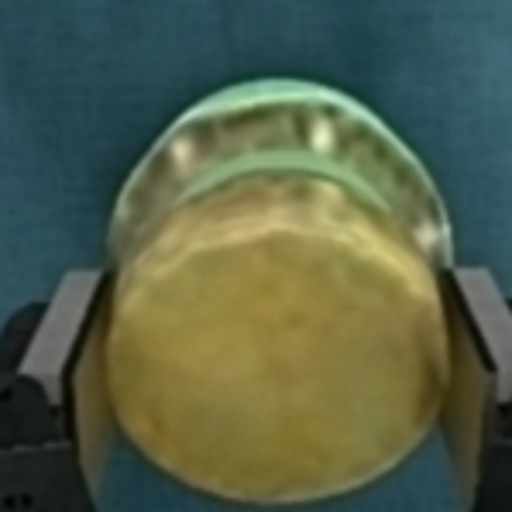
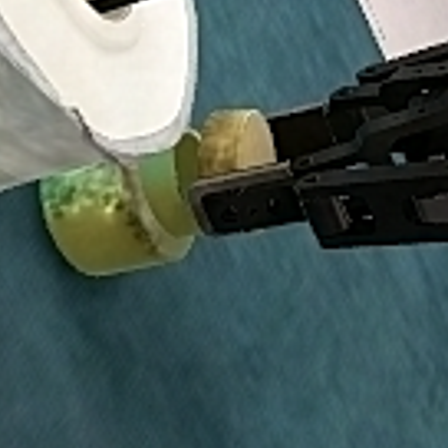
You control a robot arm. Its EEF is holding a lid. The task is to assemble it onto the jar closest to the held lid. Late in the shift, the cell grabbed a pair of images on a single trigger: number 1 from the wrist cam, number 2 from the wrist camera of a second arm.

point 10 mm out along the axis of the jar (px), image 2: (223, 170)
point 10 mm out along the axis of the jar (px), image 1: (280, 324)
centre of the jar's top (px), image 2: (198, 177)

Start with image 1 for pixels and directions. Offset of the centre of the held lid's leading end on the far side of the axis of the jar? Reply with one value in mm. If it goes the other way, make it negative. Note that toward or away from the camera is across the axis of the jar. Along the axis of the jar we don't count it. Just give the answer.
-0.1

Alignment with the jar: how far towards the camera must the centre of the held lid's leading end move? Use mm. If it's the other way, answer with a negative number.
-0.1
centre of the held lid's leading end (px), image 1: (276, 318)
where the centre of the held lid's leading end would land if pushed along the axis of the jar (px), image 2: (198, 178)

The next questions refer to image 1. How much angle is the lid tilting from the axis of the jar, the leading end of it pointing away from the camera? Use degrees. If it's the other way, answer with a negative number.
-15

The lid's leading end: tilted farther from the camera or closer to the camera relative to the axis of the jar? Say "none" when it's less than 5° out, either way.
closer
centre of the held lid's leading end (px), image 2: (217, 172)
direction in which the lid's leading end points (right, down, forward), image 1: [0.05, -0.36, 0.93]
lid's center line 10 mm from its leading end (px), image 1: (276, 359)
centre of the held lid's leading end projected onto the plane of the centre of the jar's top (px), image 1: (276, 301)

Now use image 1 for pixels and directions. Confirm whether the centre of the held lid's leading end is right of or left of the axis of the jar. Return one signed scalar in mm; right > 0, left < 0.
-0.6
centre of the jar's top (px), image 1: (280, 302)

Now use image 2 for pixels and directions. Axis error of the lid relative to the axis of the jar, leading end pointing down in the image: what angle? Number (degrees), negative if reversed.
-14

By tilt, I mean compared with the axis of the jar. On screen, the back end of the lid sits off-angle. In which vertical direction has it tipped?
Down
